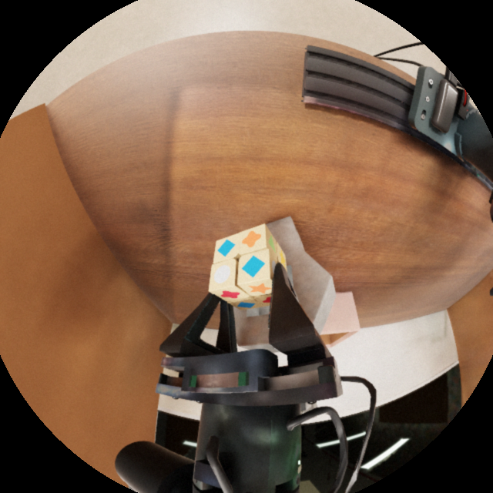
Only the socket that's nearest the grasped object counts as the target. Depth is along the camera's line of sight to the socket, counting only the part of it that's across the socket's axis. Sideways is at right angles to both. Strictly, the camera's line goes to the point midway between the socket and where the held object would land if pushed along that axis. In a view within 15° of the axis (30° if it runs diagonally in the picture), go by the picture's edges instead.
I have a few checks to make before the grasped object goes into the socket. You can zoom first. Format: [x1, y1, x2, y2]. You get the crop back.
[210, 230, 320, 340]
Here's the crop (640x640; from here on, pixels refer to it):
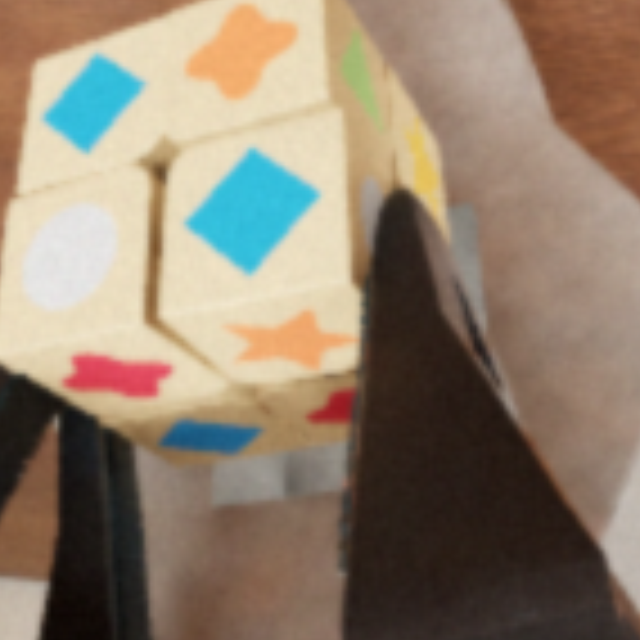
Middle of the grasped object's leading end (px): (311, 306)
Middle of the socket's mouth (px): (346, 352)
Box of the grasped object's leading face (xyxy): [177, 143, 470, 469]
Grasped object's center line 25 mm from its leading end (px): (243, 239)
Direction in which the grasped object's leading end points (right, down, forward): [0.47, 0.54, 0.70]
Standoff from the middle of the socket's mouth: 19.9 mm
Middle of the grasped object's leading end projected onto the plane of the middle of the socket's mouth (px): (356, 357)
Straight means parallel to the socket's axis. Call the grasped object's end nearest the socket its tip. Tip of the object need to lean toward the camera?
Yes
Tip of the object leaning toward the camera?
No
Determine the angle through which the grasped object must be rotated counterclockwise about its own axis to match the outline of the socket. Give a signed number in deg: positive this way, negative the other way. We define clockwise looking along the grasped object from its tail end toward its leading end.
-1
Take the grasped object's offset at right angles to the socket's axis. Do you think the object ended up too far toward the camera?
Yes
